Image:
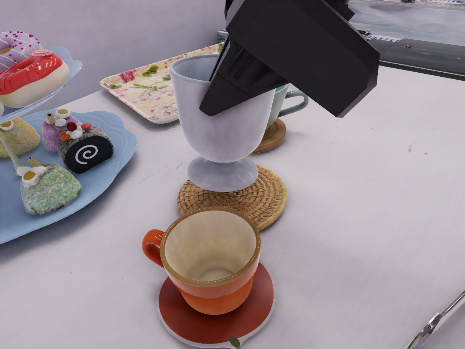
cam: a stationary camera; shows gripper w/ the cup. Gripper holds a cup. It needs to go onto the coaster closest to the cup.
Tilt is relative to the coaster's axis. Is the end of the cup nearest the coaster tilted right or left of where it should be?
left
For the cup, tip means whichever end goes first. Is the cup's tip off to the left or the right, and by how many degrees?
The left, 6°
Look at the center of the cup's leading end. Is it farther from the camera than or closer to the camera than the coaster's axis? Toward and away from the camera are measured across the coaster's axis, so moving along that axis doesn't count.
Closer
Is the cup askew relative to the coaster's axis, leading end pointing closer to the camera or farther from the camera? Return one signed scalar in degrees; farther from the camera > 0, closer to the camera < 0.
-4
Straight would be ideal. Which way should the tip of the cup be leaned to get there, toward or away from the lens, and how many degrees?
Away from the lens, 4°
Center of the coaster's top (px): (231, 192)
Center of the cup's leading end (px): (222, 171)
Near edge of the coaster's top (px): (236, 232)
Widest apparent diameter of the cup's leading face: 71 px
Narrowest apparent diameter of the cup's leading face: 38 px
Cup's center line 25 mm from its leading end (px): (223, 147)
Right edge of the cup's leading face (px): (257, 171)
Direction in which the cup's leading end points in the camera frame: [-0.03, 0.84, 0.54]
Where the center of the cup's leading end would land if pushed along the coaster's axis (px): (225, 197)
